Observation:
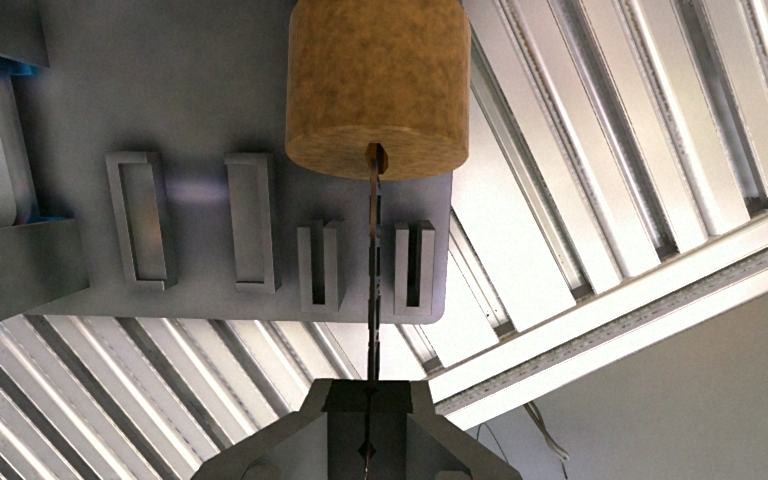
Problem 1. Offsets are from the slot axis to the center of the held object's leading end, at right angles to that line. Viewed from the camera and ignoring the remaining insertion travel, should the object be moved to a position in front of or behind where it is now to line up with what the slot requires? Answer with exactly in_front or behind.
in_front
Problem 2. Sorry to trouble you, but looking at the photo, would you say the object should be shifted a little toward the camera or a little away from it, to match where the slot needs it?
toward
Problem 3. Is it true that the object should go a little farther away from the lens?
No
